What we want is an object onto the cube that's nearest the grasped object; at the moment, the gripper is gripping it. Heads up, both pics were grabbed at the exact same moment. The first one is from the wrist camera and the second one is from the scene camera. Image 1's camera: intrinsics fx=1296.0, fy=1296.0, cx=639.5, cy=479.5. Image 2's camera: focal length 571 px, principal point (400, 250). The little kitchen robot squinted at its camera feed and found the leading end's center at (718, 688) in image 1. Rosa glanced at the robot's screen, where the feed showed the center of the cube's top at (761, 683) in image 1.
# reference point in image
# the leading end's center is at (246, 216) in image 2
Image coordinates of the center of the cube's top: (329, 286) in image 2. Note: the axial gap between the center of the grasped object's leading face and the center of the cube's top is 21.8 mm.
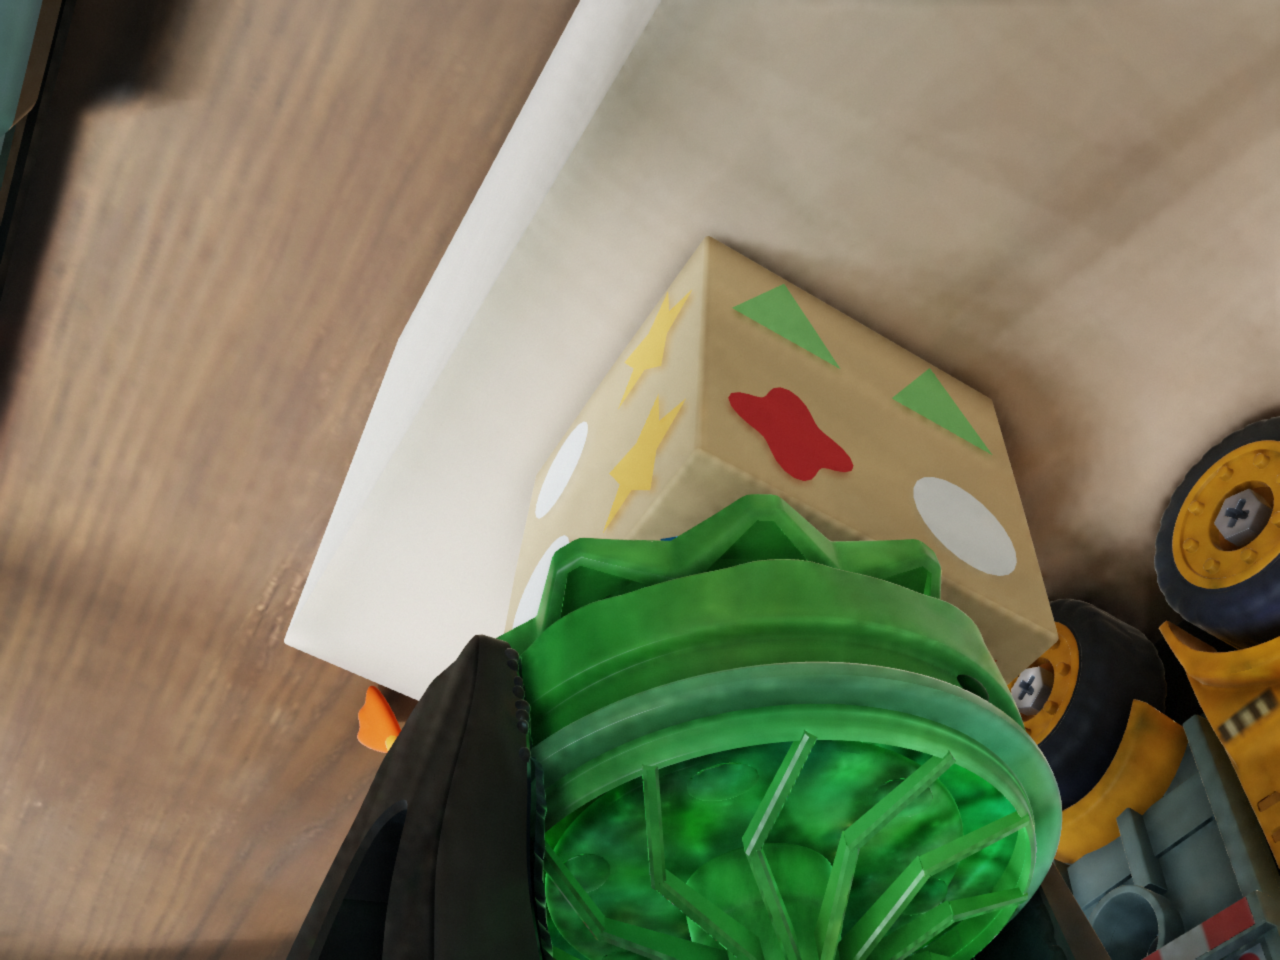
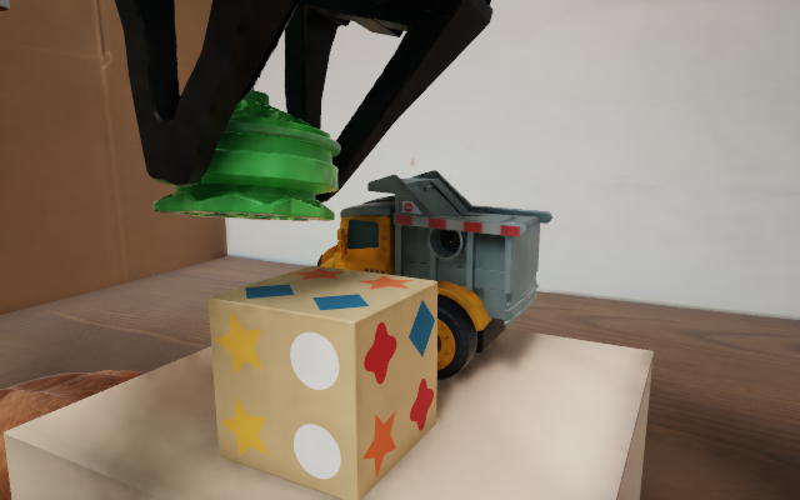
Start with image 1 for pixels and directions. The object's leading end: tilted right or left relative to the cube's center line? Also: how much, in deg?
left, 10°
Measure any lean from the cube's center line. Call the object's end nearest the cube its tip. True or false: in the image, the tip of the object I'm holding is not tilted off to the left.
False
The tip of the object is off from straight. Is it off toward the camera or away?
toward
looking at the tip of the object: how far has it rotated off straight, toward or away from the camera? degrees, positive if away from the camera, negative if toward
-3°
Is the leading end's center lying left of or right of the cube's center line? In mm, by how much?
left, 5 mm
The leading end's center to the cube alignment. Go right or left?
right
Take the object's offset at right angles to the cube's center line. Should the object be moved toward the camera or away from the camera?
away from the camera
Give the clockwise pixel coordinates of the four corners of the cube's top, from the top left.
(695, 450), (1066, 644), (811, 862), (482, 719)
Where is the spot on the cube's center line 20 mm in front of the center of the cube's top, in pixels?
(763, 821)
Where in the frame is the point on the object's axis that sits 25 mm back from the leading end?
(766, 925)
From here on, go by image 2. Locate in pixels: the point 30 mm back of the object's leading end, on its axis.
(250, 110)
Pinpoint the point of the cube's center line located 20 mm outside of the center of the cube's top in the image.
(327, 220)
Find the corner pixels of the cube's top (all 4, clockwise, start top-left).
(205, 295), (312, 262), (439, 278), (354, 321)
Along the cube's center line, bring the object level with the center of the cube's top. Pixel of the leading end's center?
(250, 292)
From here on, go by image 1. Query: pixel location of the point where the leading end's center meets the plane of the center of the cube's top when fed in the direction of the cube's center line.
(721, 539)
